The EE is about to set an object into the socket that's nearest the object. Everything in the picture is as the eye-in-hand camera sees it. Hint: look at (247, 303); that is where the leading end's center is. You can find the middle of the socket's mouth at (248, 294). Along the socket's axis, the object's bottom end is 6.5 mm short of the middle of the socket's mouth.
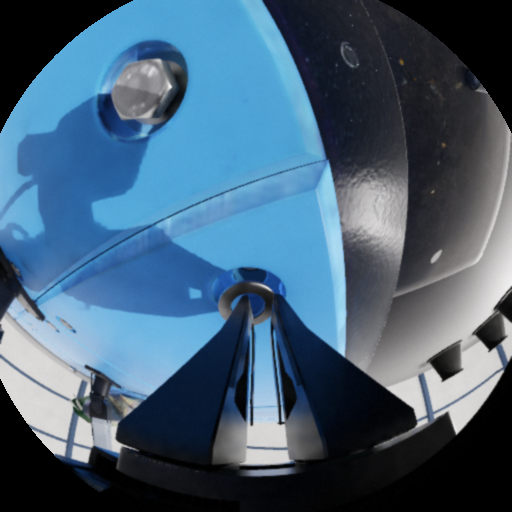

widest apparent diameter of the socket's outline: 74 px
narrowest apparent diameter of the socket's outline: 47 px
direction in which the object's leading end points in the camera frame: [-0.15, -0.43, 0.89]
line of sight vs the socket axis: 50°
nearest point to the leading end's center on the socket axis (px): (248, 304)
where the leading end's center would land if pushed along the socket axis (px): (247, 294)
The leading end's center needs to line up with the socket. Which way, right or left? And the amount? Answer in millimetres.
0 mm
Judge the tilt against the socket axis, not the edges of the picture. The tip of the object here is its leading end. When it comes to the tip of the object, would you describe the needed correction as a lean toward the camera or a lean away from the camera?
Toward
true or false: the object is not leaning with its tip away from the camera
false
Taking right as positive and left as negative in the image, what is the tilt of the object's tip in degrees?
-8°
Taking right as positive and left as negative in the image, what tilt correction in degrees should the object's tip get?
8°
